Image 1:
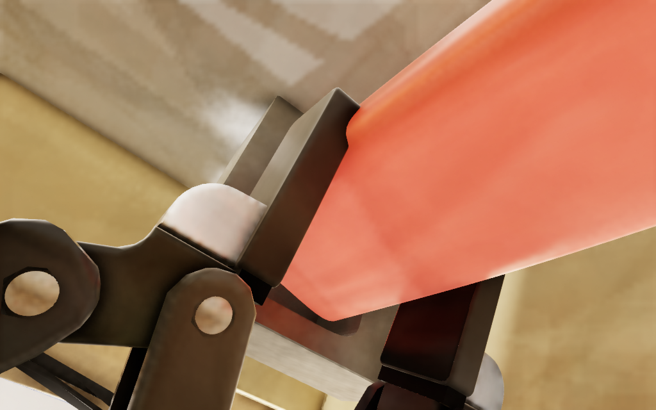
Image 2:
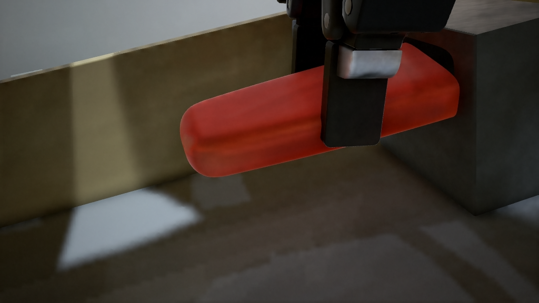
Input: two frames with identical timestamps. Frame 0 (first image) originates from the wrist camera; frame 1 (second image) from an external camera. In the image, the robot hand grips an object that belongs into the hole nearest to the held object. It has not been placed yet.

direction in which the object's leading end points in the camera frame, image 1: [-0.54, 0.37, 0.76]

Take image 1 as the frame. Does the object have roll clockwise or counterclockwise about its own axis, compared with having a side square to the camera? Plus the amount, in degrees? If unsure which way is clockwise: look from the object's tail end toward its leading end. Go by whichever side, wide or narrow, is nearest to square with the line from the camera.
counterclockwise, 23°
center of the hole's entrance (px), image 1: (305, 278)
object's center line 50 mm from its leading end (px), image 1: (410, 196)
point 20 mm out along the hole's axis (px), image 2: (379, 77)
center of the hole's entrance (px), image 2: (421, 65)

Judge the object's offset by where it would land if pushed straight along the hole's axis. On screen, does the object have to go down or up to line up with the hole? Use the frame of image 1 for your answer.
Down
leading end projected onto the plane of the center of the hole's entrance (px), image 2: (428, 77)
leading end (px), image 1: (295, 259)
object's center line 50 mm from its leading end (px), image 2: (318, 108)
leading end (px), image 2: (428, 77)

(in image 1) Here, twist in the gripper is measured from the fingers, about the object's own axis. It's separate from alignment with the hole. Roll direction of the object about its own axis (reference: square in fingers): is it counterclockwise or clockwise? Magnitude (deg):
clockwise, 12°

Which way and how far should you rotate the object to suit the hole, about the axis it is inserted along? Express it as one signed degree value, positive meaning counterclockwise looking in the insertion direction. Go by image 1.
+12°

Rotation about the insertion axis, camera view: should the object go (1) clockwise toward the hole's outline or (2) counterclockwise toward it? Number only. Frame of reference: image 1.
2
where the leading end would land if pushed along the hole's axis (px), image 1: (295, 259)

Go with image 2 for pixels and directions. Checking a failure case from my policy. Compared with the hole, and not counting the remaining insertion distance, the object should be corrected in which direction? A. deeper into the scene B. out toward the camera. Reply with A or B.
A

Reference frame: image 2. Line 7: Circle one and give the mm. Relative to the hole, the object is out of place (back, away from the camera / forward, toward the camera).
Forward, toward the camera, 3.5 mm
